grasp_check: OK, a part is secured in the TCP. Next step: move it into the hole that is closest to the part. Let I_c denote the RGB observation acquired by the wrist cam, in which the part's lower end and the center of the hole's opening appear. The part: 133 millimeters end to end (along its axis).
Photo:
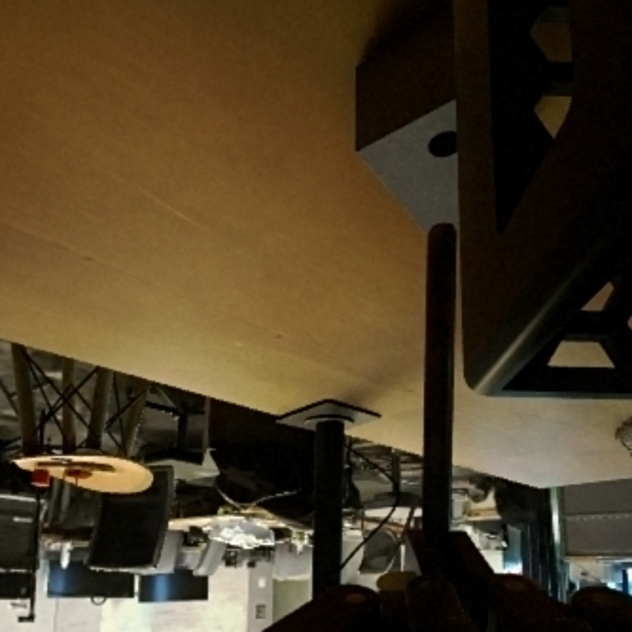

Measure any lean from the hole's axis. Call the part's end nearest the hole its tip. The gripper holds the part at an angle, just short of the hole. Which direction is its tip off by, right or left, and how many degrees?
Right, 2 degrees
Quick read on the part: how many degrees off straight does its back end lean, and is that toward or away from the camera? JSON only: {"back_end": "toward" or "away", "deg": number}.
{"back_end": "away", "deg": 11}
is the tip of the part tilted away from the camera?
no
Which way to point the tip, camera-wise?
Away from the camera.
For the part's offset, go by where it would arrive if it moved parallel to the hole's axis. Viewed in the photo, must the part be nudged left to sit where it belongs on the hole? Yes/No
No
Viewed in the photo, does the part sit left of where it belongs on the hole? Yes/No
Yes
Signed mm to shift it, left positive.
-1.5 mm
